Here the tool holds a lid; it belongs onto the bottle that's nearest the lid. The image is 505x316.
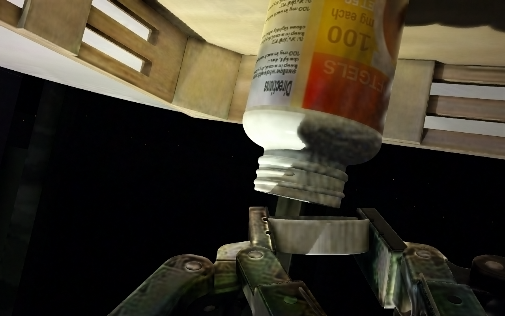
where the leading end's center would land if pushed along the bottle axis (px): [318, 203]
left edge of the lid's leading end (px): [263, 217]
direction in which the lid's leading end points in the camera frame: [0.01, -1.00, 0.10]
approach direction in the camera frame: [0.22, -0.97, 0.09]
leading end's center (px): [315, 217]
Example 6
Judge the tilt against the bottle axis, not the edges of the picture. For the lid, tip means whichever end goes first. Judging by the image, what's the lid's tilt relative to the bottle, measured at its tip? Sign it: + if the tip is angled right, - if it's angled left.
-12°
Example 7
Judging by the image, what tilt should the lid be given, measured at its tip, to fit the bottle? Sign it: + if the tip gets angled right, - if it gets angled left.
12°
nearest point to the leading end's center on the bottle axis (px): [293, 212]
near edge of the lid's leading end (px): [316, 220]
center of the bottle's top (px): [296, 199]
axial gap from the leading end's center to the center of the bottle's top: 6 mm
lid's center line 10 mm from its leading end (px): [315, 244]
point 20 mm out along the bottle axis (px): [285, 248]
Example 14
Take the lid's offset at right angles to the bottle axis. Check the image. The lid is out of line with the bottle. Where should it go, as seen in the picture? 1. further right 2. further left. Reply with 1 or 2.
2
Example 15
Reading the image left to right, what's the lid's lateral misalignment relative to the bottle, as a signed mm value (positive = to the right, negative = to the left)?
+9 mm
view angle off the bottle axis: 89°
